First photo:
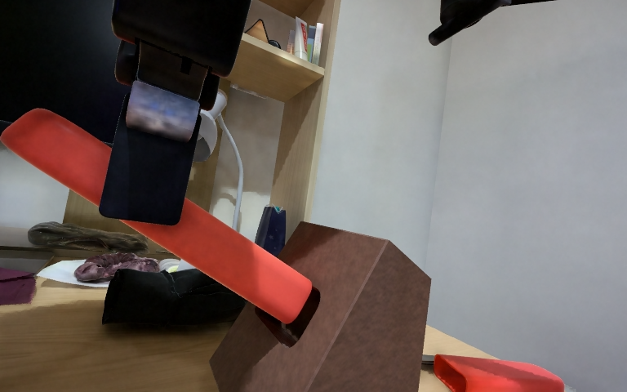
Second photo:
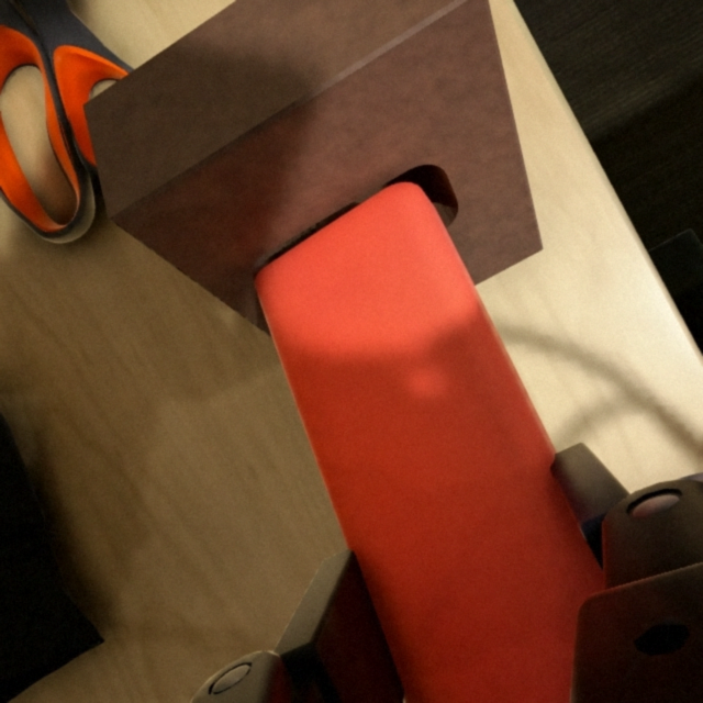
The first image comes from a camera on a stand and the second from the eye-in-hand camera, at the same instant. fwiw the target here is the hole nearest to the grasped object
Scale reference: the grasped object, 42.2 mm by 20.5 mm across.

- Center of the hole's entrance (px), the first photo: [284, 302]
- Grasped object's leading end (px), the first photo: [282, 293]
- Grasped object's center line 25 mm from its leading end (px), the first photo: [240, 266]
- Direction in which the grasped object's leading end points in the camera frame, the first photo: [0.69, 0.60, 0.40]
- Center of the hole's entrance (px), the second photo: [357, 242]
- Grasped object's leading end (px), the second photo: [344, 248]
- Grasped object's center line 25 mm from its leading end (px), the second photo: [384, 341]
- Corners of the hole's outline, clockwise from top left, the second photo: [238, 268], [437, 152], [465, 218], [293, 314]
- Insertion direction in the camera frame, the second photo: [-0.34, -0.82, 0.45]
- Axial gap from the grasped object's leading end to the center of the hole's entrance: 2 mm
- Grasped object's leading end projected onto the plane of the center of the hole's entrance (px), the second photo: [342, 242]
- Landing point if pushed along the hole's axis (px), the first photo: [284, 295]
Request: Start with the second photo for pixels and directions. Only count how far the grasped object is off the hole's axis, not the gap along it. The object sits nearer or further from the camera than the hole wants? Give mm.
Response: Nearer, 2 mm.
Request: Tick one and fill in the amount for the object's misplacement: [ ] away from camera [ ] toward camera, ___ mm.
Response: Toward camera, 2 mm
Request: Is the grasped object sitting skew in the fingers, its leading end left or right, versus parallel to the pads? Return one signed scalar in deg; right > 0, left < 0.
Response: 0
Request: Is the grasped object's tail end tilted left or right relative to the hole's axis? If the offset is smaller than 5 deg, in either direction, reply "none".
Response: none
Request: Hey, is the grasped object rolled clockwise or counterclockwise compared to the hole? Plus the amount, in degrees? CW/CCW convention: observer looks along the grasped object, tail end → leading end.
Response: 6 deg counterclockwise
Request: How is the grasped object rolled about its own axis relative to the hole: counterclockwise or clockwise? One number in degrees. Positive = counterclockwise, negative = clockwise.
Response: 6
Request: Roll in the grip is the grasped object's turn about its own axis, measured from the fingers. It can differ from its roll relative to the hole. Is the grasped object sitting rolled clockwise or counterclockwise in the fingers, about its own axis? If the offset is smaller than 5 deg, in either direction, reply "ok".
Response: Counterclockwise
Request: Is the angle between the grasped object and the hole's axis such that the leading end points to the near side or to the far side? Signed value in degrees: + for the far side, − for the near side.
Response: 0
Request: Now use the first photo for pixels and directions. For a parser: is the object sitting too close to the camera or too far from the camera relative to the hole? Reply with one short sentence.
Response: It is too far from the camera.
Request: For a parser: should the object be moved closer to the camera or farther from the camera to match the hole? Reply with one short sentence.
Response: It should be moved closer to the camera.
